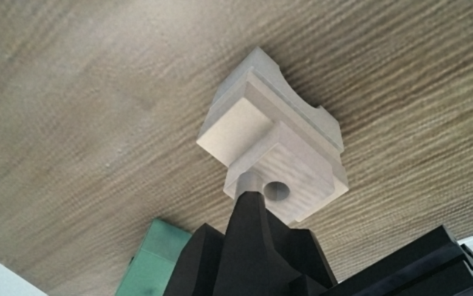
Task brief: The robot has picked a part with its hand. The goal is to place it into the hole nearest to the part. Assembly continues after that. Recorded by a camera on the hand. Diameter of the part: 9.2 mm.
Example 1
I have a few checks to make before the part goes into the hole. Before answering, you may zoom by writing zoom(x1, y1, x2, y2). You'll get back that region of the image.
zoom(200, 120, 320, 240)
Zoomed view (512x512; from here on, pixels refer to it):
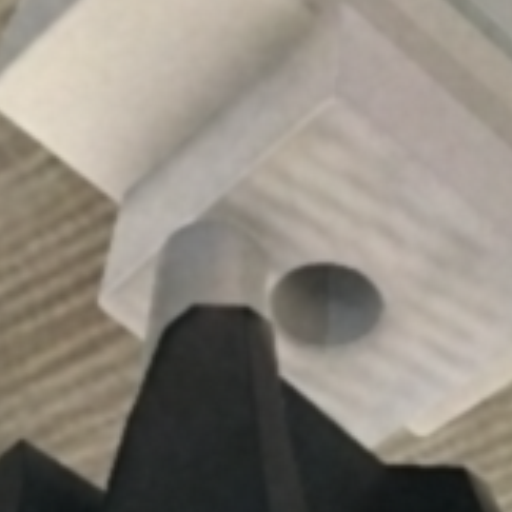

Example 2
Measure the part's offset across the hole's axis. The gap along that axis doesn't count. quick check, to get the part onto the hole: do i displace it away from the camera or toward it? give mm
away from the camera, 5.4 mm

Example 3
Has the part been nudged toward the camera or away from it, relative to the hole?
Toward it

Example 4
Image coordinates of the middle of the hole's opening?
[325, 311]

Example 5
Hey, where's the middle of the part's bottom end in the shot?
[212, 264]

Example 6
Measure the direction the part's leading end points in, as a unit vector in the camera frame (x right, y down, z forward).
[0.09, -0.51, 0.86]

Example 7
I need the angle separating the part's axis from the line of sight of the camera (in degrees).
36 deg

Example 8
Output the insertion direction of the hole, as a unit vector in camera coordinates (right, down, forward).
[0.13, -0.55, 0.83]

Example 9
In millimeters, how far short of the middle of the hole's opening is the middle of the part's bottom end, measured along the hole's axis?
2.0 mm

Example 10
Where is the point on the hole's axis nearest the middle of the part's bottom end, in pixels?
[324, 326]

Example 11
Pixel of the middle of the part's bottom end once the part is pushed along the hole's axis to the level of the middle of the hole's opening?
[214, 249]
